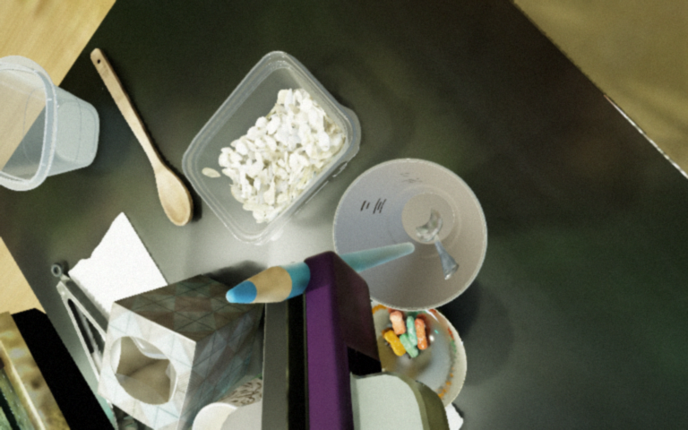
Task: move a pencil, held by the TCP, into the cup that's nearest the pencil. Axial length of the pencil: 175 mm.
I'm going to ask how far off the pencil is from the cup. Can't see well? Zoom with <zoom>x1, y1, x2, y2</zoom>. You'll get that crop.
<zoom>290, 140, 580, 430</zoom>
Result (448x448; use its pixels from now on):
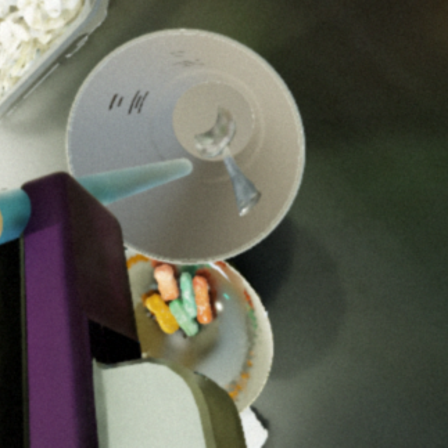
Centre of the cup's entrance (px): [177, 148]
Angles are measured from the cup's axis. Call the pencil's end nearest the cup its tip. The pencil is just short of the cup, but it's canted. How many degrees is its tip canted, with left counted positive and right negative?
-2°
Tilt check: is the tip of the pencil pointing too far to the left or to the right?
right
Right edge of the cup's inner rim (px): [300, 153]
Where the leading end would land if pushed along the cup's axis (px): [185, 165]
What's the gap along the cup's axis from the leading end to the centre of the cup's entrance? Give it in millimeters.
Hard to tell from nearly end-on: roughly 0 to 21 mm. A look from the side would settle it.
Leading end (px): [184, 166]
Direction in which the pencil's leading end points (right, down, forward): [0.34, 0.04, 0.94]
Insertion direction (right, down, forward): [0.31, -0.06, 0.95]
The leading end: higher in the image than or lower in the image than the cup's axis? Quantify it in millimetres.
Lower, 7.0 mm
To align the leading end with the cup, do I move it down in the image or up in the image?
Up
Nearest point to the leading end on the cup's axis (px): [176, 149]
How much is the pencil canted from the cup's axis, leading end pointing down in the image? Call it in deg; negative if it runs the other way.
6
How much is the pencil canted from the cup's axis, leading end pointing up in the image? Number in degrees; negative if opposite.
-6
